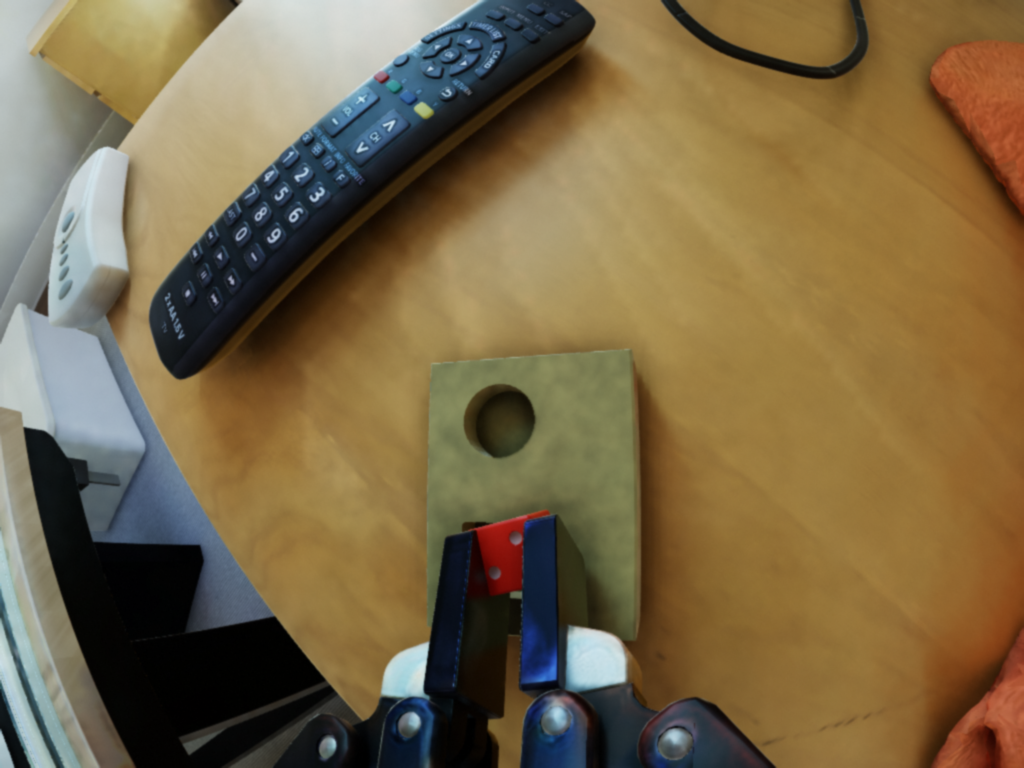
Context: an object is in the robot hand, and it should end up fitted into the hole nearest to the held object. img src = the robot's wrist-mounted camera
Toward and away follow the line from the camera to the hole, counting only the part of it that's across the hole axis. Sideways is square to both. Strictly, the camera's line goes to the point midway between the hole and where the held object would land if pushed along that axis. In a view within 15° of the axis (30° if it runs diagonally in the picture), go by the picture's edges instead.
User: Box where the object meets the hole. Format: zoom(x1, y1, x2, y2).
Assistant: zoom(390, 440, 650, 700)
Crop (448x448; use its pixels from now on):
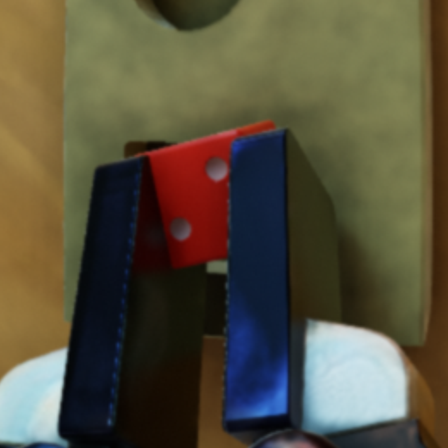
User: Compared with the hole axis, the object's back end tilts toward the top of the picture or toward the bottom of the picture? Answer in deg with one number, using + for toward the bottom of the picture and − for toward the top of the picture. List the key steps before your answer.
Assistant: Leading end at [237, 184]
10 mm back along its center line: [213, 196]
If it were straight, that would be at [218, 192]
The difference has a component of 2.1 px toward the bottom of the picture
At about 7.62 px/mm, that's 2.1 / 7.62 = 0.3 mm
Its back end leans asin(0.3 / 10) = 2° that way, so its leading end points toward the top of the picture
So: 2
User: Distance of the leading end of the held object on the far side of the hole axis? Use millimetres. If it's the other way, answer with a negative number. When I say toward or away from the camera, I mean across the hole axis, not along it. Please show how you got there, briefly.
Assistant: Leading end at [237, 184], hole at [185, 207]
Gap along the axis ≈ 2.1 mm
Pushed straight in, it lands at [241, 183]
Its miss has a component of 61.0 px nearer to the camera
Scale that way ≈ 6.66 px/mm
Offset = 61.0 / 6.66 = 9.2 mm
So: -9.2
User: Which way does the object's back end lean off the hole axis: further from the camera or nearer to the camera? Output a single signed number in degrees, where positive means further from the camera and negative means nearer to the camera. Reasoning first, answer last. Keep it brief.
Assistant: Leading end at [237, 184]
10 mm back along its center line: [213, 196]
If it were straight, that would be at [218, 192]
The difference has a component of 5.8 px further from the camera
At about 7.39 px/mm, that's 5.8 / 7.39 = 0.8 mm
Its back end leans asin(0.8 / 10) = 5° that way, so its leading end points nearer to the camera
So: 5
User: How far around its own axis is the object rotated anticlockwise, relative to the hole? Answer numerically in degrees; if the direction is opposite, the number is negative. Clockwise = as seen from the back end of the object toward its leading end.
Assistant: 15
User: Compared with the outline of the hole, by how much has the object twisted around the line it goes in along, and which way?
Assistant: Anticlockwise, 15°.
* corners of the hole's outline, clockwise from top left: [124, 140], [249, 143], [249, 274], [123, 266]
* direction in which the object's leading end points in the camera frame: [0.34, 0.15, 0.93]
